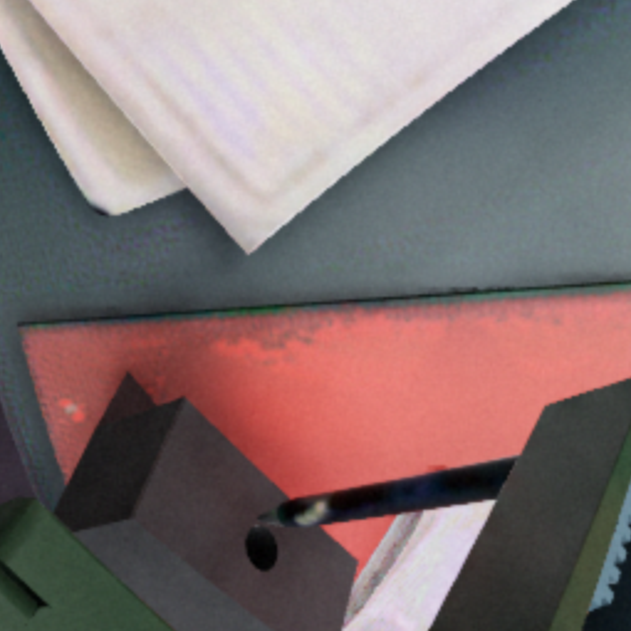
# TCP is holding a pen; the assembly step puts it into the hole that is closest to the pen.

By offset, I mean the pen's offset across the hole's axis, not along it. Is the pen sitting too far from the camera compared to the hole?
No

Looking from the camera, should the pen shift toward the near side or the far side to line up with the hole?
Far side

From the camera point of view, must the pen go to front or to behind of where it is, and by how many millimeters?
To behind, 3.3 mm

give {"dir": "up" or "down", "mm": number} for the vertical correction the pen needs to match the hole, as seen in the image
{"dir": "down", "mm": 8.0}

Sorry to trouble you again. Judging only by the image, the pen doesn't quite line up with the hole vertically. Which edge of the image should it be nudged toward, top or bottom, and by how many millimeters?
Bottom, 8.0 mm

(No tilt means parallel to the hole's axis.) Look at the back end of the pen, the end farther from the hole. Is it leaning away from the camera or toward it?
Toward it

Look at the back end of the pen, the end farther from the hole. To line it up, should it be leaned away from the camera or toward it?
Away

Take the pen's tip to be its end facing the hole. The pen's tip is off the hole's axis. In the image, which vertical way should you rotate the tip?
Down

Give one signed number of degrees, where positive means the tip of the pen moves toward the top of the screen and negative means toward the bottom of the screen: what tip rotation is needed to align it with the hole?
-2.7

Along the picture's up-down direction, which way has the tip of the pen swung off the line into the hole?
Upward
